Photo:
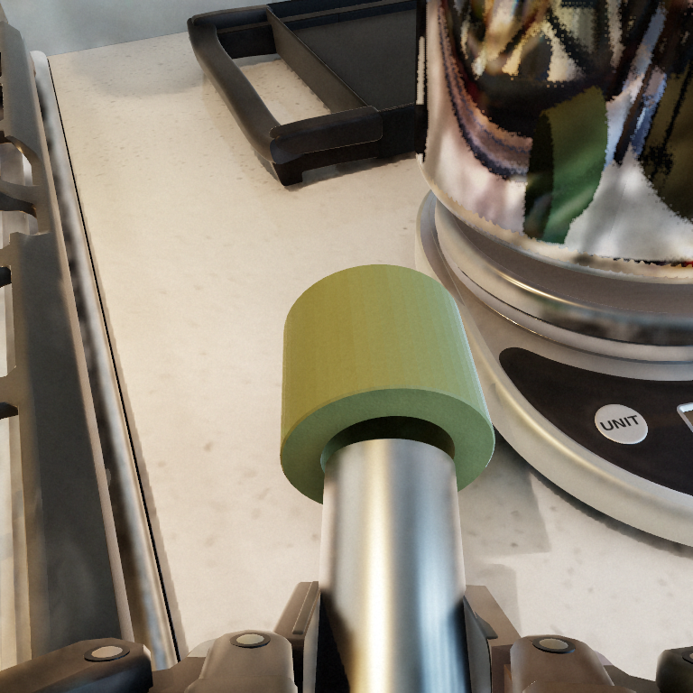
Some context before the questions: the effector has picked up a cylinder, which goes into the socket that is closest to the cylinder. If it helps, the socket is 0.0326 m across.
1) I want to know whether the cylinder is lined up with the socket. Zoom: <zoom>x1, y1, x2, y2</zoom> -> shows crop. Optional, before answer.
<zoom>220, 273, 640, 693</zoom>
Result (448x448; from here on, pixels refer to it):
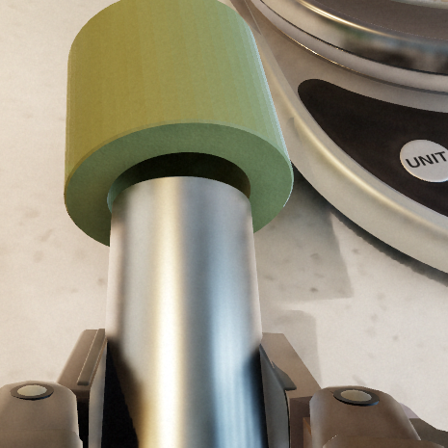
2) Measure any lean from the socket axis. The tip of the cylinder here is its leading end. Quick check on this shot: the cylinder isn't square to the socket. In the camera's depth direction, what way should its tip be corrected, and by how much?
Away from the camera, 8°
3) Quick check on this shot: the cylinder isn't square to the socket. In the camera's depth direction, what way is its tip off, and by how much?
Toward the camera, 8°
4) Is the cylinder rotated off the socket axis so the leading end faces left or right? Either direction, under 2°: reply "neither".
right
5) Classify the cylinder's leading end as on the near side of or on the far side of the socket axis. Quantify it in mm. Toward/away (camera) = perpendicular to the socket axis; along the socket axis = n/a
0 mm
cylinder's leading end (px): [180, 209]
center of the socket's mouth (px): [179, 197]
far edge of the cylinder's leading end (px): [185, 237]
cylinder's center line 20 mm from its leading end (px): [182, 298]
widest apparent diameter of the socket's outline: 144 px
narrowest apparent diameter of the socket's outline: 83 px
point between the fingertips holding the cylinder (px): [182, 384]
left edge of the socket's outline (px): [108, 206]
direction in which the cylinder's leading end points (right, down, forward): [0.03, -0.79, 0.61]
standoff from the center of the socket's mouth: 3 mm
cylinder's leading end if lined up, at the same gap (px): [180, 208]
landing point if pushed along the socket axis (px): [179, 198]
